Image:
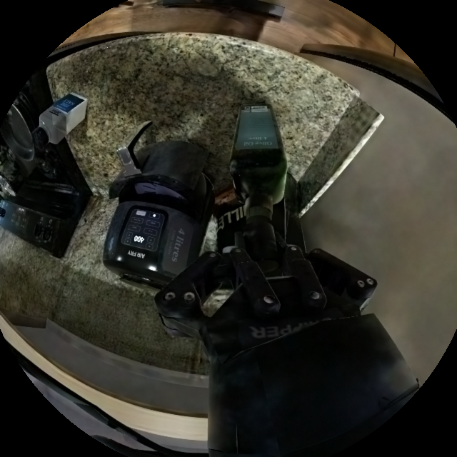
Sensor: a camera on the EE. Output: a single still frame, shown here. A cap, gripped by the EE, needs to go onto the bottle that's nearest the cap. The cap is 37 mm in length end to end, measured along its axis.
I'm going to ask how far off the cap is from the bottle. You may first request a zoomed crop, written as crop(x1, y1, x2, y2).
crop(180, 190, 290, 300)
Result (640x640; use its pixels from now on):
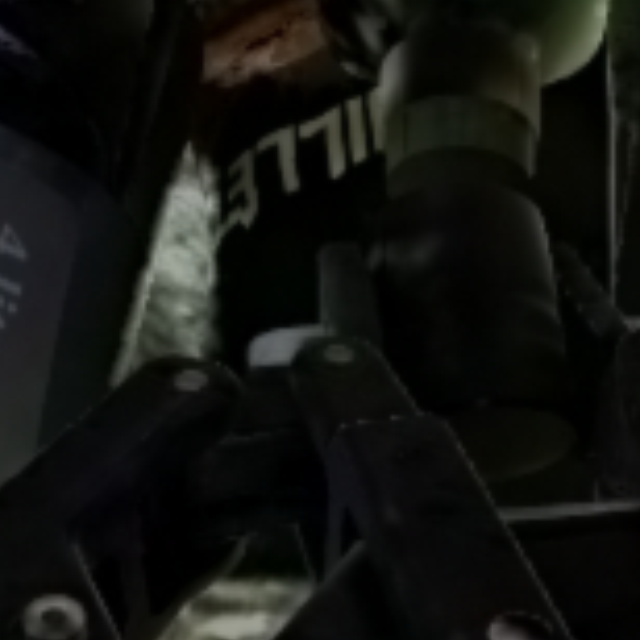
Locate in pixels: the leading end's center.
(451, 239)
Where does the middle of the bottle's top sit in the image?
(459, 189)
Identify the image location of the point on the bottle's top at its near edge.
(460, 145)
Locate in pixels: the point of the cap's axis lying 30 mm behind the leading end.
(472, 405)
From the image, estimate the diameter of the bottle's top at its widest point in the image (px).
147 px
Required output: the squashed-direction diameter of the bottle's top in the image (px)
80 px
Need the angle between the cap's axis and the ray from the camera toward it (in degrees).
56°
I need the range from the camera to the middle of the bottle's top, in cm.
18.6 cm
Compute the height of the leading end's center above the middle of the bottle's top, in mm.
18.6 mm
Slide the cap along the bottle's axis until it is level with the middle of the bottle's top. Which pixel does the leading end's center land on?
(453, 147)
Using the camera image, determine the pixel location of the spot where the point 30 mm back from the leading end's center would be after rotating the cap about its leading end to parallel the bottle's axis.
(444, 411)
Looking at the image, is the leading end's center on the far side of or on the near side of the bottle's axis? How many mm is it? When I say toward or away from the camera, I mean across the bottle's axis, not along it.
near side, 13.4 mm
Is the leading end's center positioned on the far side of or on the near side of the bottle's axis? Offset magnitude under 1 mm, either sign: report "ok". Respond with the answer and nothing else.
near side
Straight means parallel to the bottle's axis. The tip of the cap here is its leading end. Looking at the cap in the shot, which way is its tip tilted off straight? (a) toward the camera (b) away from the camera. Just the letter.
b
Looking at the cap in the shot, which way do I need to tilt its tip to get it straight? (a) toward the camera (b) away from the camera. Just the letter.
a
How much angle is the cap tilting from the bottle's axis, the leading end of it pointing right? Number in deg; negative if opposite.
-8
